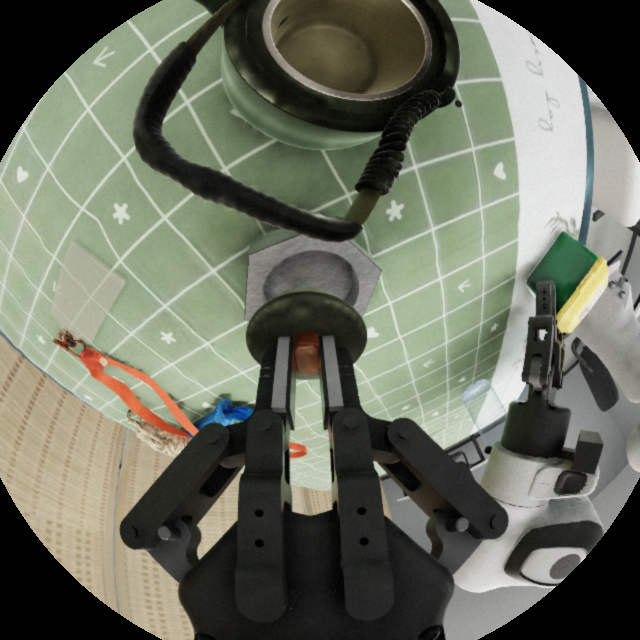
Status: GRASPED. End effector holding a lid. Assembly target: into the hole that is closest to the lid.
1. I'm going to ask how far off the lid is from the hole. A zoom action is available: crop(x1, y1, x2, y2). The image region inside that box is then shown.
crop(170, 200, 380, 410)
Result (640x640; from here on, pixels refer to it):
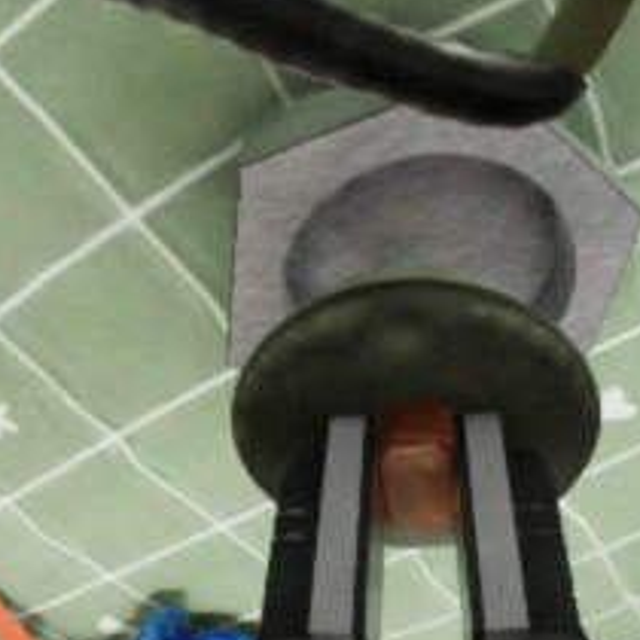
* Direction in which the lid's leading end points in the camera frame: [-0.05, -0.67, 0.75]
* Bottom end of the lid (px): (415, 382)
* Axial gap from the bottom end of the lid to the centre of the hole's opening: 27.0 mm
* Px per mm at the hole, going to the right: 5.0
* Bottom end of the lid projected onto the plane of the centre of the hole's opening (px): (397, 291)
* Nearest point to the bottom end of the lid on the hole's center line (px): (455, 381)
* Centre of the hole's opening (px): (432, 290)
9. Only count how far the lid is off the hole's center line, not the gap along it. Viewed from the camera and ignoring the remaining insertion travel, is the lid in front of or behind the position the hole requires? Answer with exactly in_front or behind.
in_front
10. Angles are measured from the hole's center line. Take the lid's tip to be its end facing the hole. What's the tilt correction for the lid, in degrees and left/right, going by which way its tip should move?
7° left
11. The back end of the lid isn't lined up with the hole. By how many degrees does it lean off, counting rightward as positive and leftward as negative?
-7°
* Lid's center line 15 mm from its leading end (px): (416, 448)
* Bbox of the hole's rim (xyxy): [280, 153, 577, 400]
